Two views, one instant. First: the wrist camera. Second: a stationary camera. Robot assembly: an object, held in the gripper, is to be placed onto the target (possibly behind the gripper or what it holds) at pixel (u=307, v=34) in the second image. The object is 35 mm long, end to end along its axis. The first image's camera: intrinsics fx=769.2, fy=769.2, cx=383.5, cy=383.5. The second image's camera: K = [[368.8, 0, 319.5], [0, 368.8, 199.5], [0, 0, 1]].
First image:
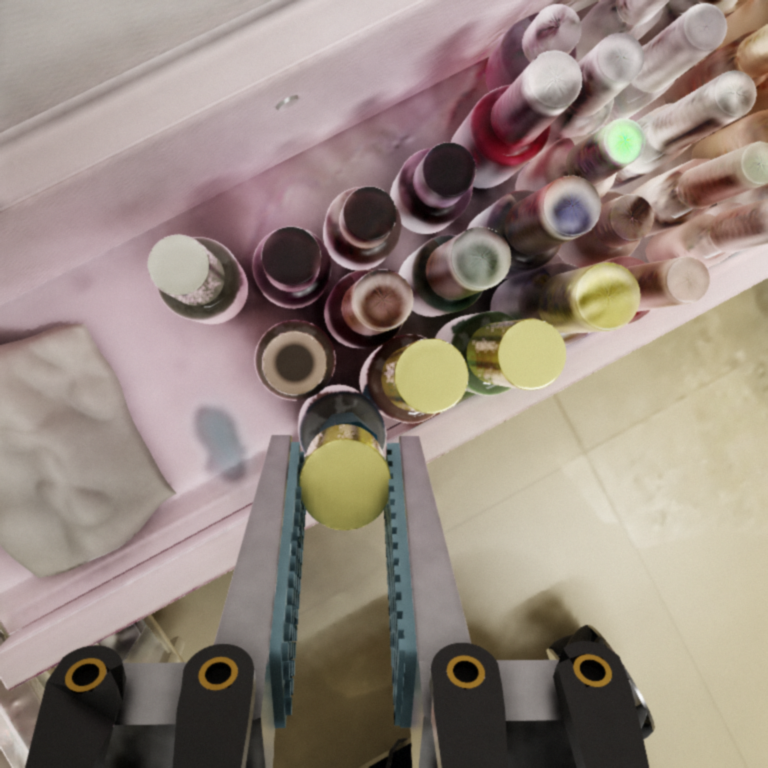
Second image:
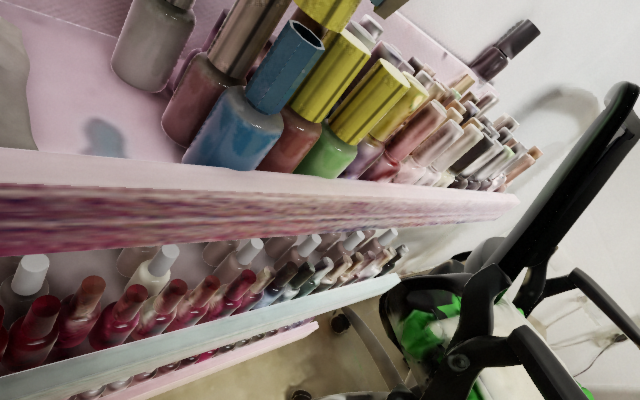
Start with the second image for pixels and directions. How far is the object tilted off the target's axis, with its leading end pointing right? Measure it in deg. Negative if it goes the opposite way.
3

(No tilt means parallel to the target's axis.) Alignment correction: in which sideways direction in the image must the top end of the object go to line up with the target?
Right

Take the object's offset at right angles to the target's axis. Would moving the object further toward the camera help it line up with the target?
No

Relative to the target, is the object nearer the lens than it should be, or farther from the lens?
Nearer

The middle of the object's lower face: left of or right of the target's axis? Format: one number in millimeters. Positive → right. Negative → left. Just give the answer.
-2

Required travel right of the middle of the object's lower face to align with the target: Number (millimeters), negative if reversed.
2
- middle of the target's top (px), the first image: (350, 450)
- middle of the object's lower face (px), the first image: (344, 463)
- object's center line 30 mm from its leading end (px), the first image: (345, 481)
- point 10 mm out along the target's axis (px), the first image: (353, 454)
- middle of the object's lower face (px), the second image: (316, 13)
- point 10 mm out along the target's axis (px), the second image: (324, 10)
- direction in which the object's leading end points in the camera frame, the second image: [-0.55, 0.64, 0.53]
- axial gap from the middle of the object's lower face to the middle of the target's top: 8 mm
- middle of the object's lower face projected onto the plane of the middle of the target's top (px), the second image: (302, 33)
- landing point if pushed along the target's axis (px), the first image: (342, 458)
